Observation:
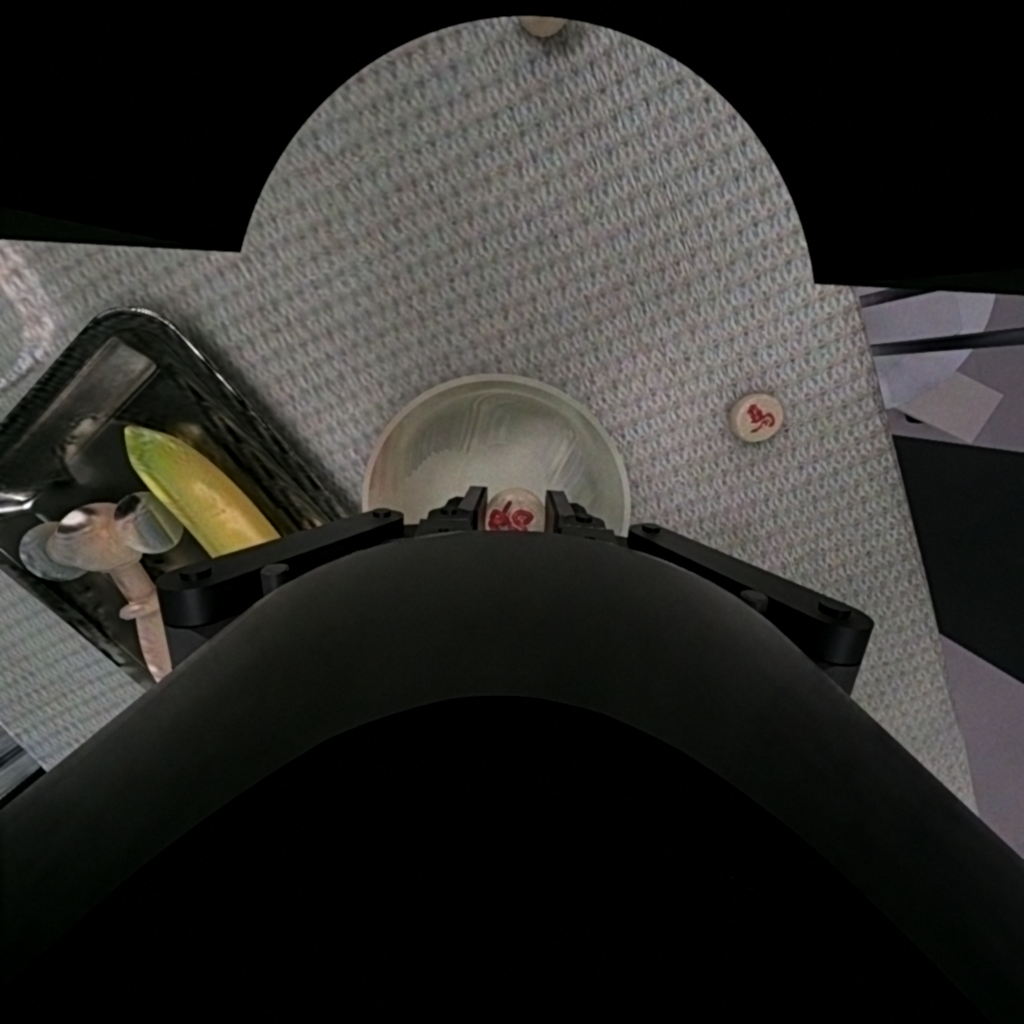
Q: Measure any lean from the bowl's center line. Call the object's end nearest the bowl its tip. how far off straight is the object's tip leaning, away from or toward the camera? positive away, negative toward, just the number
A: -3.8°

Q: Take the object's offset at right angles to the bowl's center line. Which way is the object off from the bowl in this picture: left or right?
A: right

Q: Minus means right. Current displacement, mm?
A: -8.5 mm

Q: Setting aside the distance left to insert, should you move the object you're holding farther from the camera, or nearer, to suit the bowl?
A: Farther

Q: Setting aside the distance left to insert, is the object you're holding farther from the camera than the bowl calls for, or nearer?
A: Nearer
